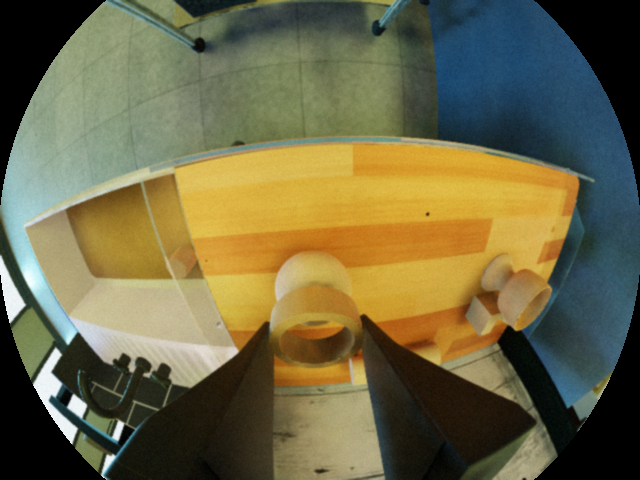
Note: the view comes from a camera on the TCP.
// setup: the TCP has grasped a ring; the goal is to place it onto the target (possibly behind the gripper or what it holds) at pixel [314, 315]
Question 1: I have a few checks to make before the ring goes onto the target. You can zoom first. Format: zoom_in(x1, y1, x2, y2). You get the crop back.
zoom_in(220, 250, 360, 390)
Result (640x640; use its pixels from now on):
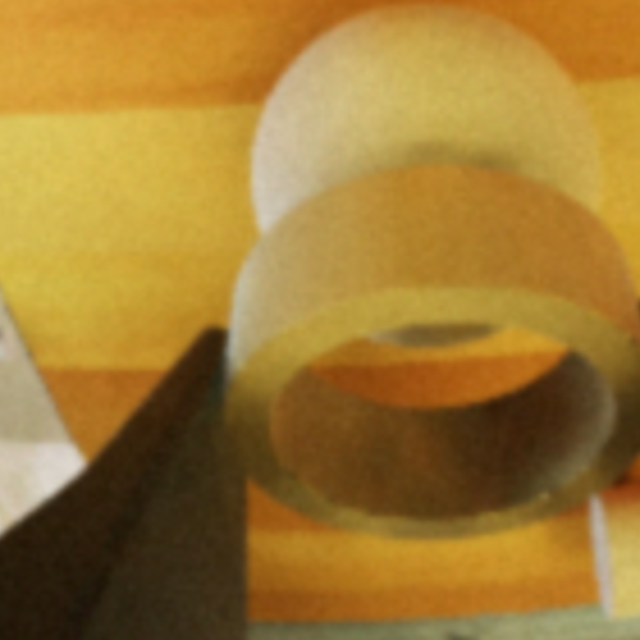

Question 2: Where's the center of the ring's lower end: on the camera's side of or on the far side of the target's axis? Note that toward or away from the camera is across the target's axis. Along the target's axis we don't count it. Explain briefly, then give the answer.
Leading end at (434, 315), target at (432, 299)
Gap along the axis ≈ 0.3 mm
Pushed straight on, it lands at (434, 313)
Its miss has a component of 13.9 px away from the camera
Scale that way ≈ 6.54 px/mm
Offset = 13.9 / 6.54 = 2.1 mm
=> far side
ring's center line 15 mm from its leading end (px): (443, 431)
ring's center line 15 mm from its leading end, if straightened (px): (441, 430)
